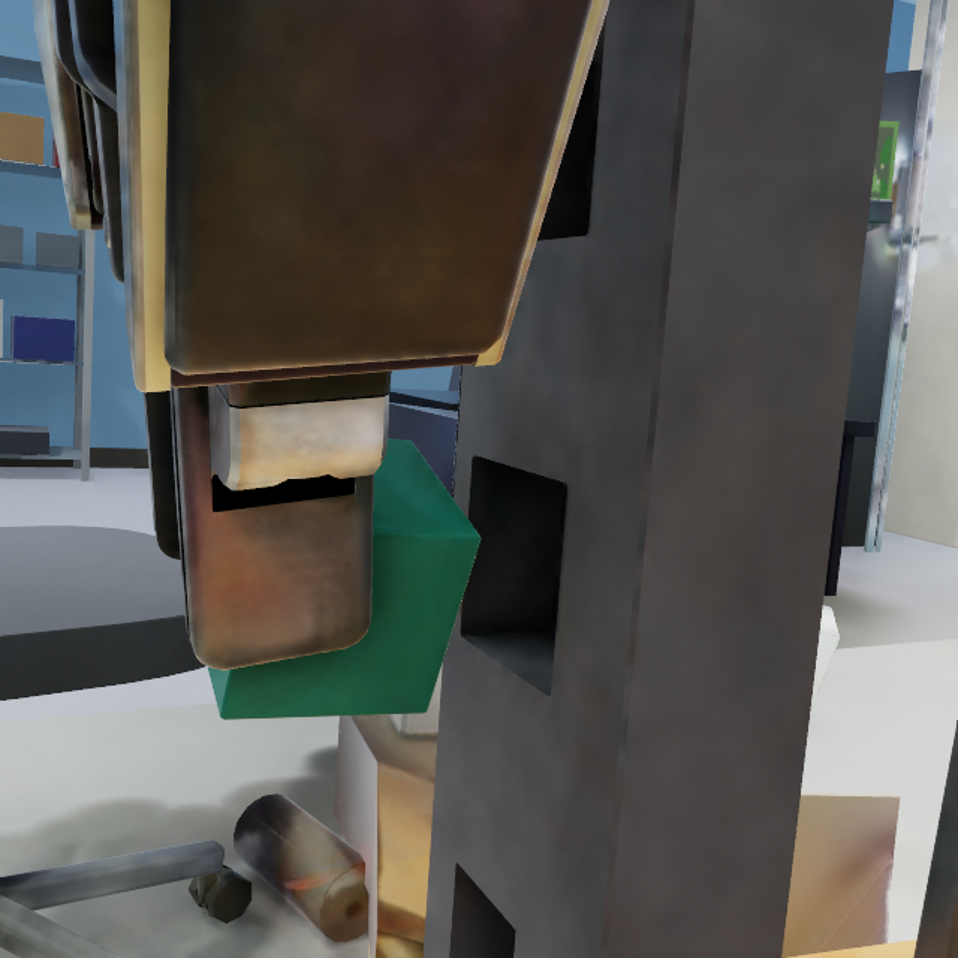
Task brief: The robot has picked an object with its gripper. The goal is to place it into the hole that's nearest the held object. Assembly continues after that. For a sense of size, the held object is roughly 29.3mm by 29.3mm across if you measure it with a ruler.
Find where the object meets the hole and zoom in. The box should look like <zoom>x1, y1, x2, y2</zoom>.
<zoom>280, 370, 720, 810</zoom>
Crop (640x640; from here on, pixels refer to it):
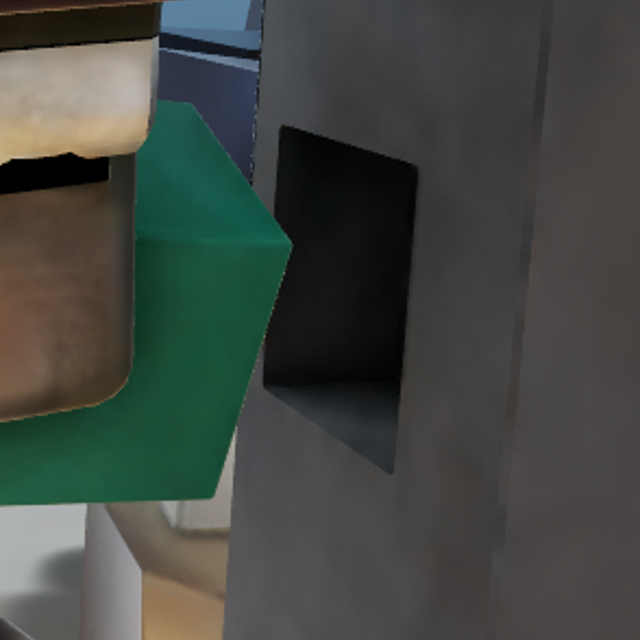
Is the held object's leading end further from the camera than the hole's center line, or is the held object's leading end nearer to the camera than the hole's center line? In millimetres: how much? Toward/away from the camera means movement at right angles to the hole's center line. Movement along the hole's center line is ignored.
0.1 mm nearer
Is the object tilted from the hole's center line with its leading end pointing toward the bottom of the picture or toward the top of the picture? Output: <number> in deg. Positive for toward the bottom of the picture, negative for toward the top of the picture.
4
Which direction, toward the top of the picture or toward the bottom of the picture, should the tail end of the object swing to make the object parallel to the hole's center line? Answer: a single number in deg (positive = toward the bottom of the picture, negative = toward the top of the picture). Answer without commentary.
4
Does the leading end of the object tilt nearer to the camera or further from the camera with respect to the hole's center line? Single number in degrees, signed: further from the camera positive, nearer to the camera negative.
1
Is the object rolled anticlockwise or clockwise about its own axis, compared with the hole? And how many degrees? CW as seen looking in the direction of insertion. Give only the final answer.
19° clockwise
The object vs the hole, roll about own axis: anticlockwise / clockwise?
Clockwise
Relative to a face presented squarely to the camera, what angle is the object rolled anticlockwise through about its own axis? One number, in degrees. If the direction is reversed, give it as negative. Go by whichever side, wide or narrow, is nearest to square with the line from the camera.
-32
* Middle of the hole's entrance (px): [332, 287]
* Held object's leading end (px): [204, 293]
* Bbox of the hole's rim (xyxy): [261, 123, 419, 477]
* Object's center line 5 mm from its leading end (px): [158, 292]
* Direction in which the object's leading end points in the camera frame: [0.89, 0.07, 0.45]
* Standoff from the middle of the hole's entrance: 14.8 mm
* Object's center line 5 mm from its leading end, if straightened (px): [157, 295]
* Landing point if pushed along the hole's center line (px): [333, 288]
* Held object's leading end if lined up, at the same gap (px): [203, 292]
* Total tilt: 4°
